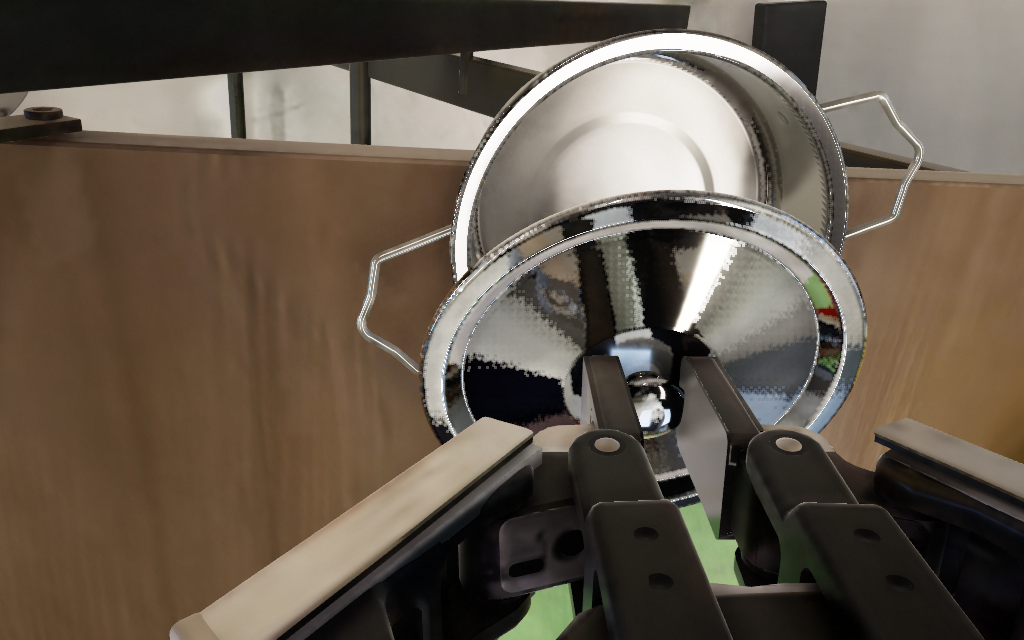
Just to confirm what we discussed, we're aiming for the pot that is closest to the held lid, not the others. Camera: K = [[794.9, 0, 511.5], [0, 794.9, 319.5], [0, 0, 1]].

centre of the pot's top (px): (655, 247)
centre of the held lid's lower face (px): (638, 373)
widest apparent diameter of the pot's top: 423 px
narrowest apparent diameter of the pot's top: 369 px
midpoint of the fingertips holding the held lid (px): (645, 396)
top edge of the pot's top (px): (672, 27)
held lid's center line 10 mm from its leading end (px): (646, 406)
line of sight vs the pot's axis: 27°
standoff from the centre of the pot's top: 22.8 mm
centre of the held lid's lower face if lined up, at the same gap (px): (687, 281)
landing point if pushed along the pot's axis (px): (612, 331)
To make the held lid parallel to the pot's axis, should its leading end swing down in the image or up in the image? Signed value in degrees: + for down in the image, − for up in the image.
17
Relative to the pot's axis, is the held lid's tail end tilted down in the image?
yes
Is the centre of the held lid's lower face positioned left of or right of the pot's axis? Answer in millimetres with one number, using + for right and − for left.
-9.4
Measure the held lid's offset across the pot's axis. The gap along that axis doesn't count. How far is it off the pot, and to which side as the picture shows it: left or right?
9.4 mm to the left
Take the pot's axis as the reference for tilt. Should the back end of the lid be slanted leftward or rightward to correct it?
It should be slanted rightward.
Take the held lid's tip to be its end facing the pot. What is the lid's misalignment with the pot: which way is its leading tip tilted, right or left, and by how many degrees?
Right, 5 degrees
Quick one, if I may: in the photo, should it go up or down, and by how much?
Up, 21.9 mm
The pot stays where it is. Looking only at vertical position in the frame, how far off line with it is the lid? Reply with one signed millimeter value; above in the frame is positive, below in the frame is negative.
-21.9 mm
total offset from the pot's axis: 23.9 mm
